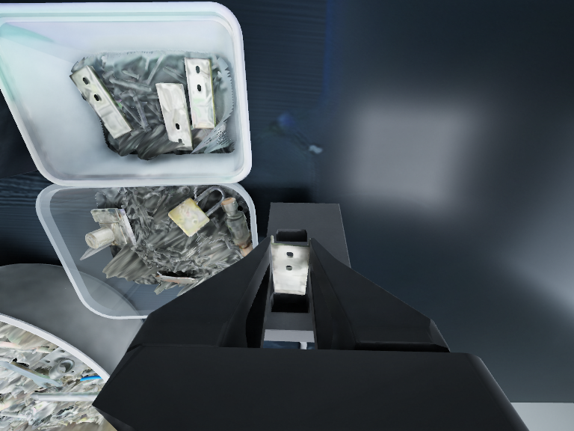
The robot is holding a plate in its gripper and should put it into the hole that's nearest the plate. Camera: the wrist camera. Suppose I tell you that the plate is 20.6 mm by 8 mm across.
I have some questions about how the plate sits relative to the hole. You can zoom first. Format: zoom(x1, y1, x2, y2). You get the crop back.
zoom(210, 200, 350, 340)
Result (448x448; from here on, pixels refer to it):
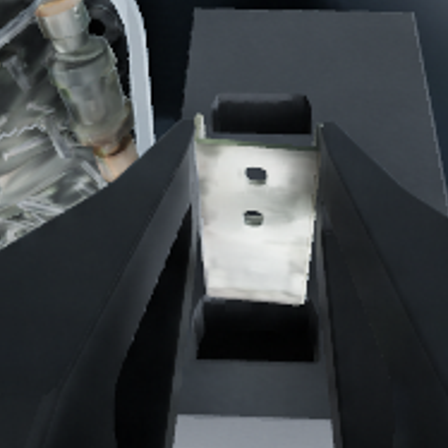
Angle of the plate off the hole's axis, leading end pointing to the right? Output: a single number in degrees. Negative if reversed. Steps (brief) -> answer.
Leading end at x=256, y=283
50 mm back along its center line: x=258, y=145
If it were straight, that would be at x=257, y=139
The difference has a component of 0.9 px to the right
At about 6.11 px/mm, that's 0.9 / 6.11 = 0.1 mm
Its tail end leans asin(0.1 / 50) = 0° that way
=> 0
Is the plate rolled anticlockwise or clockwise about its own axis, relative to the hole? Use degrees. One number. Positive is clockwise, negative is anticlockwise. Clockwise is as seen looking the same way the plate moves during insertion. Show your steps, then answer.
Across its leading end, its midline runs from x=208, y=279 to x=304, y=288
Matched to the hole, that would run from x=208, y=282 to x=304, y=285
So it's rolled about 4° clockwise
=> +4
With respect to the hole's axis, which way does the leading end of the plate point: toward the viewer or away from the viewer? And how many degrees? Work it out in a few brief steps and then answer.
Leading end at x=256, y=283
50 mm back along its center line: x=258, y=145
If it were straight, that would be at x=257, y=139
The difference has a component of 6.3 px toward the viewer
At about 4.89 px/mm, that's 6.3 / 4.89 = 1.3 mm
Its tail end leans asin(1.3 / 50) = 1° that way, so its leading end points away from the viewer
=> 1° away
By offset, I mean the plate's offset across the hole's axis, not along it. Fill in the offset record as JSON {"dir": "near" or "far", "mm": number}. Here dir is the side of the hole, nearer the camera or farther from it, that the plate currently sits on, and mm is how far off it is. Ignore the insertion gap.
{"dir": "far", "mm": 8.3}
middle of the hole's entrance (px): x=255, y=327
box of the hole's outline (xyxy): [190, 294, 319, 363]
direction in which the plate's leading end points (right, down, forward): [0.00, 0.68, 0.73]
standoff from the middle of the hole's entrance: 2.8 mm
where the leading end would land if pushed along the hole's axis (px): x=256, y=289
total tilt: 1°
